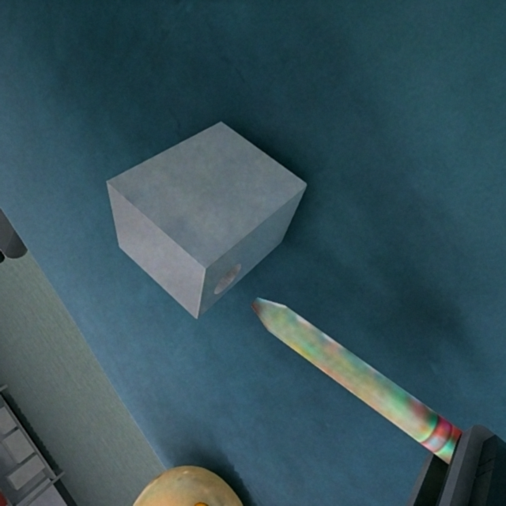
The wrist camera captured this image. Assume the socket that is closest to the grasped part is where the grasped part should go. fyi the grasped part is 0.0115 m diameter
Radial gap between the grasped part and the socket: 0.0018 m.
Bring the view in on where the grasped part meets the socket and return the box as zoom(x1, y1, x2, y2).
zoom(200, 250, 360, 410)
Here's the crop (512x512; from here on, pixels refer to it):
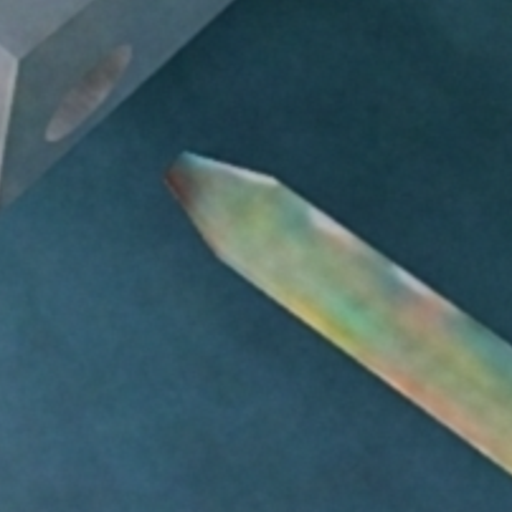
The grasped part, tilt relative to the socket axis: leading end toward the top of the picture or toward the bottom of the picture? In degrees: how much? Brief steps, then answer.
Leading end at [173, 165]
30 mm back along its center line: [380, 314]
If it were straight, that would be at [367, 332]
The difference has a component of 22.5 px toward the top of the picture
At about 8.63 px/mm, that's 22.5 / 8.63 = 2.6 mm
Its tail end leans asin(2.6 / 30) = 5° that way, so its leading end points toward the bottom of the picture
Final answer: 5° down
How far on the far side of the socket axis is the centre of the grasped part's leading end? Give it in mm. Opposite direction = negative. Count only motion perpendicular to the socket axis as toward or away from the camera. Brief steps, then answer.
Leading end at [173, 165], socket at [89, 93]
Gap along the axis ≈ 12.8 mm
Pushed straight in, it lands at [96, 98]
Its miss has a component of 8.9 px further from the camera
Scale that way ≈ 1.98 px/mm
Offset = 8.9 / 1.98 = 4.5 mm
Final answer: 4.5
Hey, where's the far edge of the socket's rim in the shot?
[100, 102]
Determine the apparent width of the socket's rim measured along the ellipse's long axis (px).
125
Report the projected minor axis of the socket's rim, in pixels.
31
